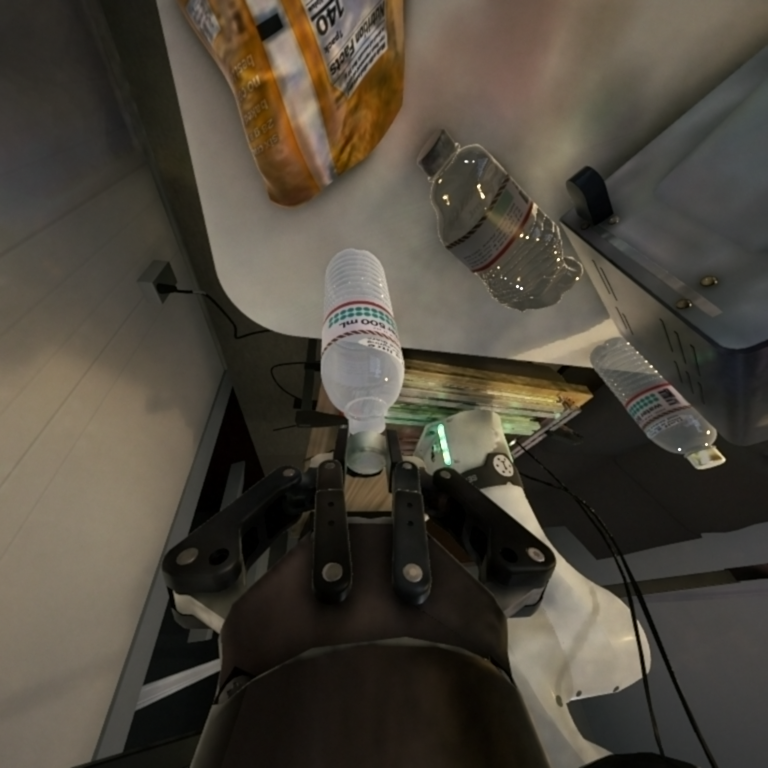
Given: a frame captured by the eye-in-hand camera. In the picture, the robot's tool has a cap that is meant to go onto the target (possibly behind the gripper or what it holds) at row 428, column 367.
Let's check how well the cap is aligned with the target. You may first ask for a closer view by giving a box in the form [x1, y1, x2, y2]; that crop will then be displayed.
[310, 400, 410, 500]
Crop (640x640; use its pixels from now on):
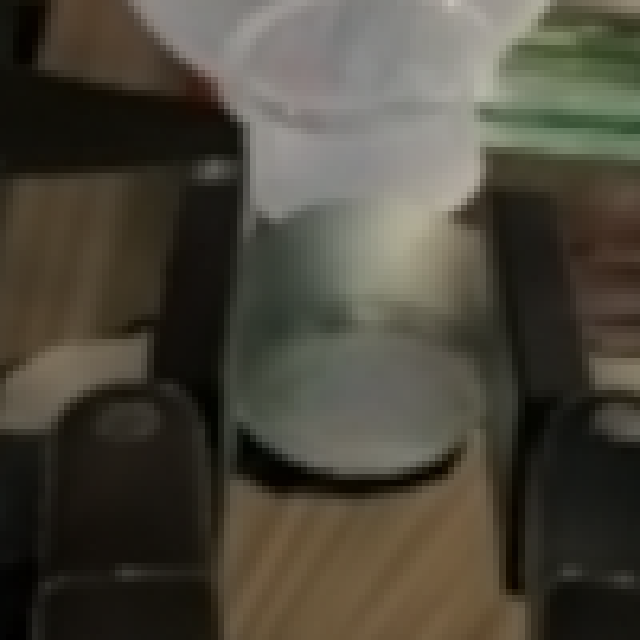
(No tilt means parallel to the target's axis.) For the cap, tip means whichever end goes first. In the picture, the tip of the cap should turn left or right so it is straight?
left
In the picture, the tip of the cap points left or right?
right
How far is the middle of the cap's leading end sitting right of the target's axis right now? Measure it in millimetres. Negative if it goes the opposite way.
-0.7
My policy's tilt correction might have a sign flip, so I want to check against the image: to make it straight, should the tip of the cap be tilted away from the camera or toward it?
The tip should be tilted toward the camera.
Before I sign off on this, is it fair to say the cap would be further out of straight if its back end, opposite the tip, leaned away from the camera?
No
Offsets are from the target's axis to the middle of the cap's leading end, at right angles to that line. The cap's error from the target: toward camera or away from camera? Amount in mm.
Away from camera, 9.9 mm.
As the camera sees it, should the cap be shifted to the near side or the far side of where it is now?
the near side
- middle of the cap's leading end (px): (368, 286)
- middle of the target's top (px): (366, 179)
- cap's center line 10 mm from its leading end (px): (365, 365)
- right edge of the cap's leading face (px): (499, 283)
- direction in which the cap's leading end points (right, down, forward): [-0.02, -0.62, 0.79]
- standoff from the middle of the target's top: 6.8 mm
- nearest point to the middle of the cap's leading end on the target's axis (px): (371, 239)
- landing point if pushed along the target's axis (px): (363, 228)
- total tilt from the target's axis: 13.5 degrees
